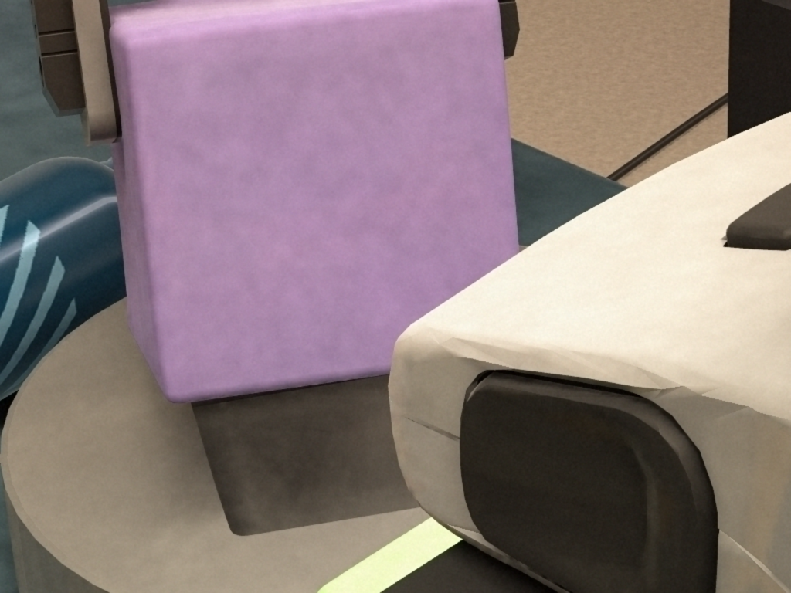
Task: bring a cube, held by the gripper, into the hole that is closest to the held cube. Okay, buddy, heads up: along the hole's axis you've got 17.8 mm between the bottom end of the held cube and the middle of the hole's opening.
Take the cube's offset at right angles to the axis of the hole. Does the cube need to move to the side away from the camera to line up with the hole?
Yes
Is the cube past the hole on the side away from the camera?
No
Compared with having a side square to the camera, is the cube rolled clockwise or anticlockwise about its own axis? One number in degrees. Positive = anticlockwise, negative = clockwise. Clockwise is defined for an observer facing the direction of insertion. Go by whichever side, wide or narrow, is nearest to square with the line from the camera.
9
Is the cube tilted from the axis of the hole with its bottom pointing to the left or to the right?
Right
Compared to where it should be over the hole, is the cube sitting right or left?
left
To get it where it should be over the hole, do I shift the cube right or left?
right
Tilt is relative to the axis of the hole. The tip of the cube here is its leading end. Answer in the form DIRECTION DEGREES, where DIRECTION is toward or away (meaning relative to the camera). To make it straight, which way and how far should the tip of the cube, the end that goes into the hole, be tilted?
away 18
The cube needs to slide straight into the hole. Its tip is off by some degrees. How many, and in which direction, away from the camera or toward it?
18 degrees, toward the camera.
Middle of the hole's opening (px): (374, 411)
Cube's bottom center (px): (318, 345)
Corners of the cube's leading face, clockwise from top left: (129, 333), (448, 290), (527, 357), (167, 408)
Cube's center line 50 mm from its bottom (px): (292, 100)
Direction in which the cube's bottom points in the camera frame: [0.09, 0.97, 0.21]
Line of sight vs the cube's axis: 77°
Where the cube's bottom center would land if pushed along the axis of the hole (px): (323, 419)
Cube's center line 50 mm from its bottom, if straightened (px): (303, 122)
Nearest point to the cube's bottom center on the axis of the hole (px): (370, 337)
